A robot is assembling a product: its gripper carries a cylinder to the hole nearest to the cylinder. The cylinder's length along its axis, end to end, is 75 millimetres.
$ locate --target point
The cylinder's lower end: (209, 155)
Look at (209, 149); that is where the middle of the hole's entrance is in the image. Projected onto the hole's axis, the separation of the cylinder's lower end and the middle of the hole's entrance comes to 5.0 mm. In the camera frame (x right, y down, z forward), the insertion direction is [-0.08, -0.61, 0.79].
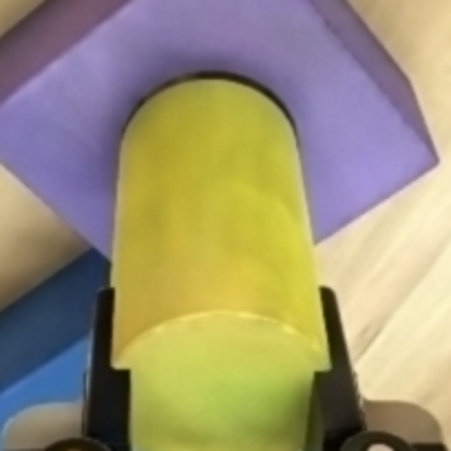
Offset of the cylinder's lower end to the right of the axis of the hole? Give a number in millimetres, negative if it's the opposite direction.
-0.3
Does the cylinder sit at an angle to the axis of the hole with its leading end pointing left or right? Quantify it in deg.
1° right
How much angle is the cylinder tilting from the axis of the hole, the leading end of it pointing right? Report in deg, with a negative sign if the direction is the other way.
1
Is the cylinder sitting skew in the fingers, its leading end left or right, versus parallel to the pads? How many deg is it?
0°
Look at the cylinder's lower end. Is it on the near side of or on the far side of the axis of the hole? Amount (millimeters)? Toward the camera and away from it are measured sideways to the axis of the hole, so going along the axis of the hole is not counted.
1.8 mm to the near side
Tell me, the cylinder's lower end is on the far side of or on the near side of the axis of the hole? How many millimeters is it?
1.8 mm to the near side
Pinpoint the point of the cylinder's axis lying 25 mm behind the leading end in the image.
(212, 223)
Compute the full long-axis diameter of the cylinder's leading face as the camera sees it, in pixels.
176
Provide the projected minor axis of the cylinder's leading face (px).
148
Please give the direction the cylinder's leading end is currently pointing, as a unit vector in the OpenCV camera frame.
[-0.07, -0.61, 0.79]
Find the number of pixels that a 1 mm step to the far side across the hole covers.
3.8
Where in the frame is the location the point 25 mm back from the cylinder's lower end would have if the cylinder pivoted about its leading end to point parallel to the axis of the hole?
(213, 222)
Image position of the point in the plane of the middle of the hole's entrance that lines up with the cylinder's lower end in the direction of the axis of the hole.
(208, 143)
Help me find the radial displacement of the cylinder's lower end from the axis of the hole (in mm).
1.8
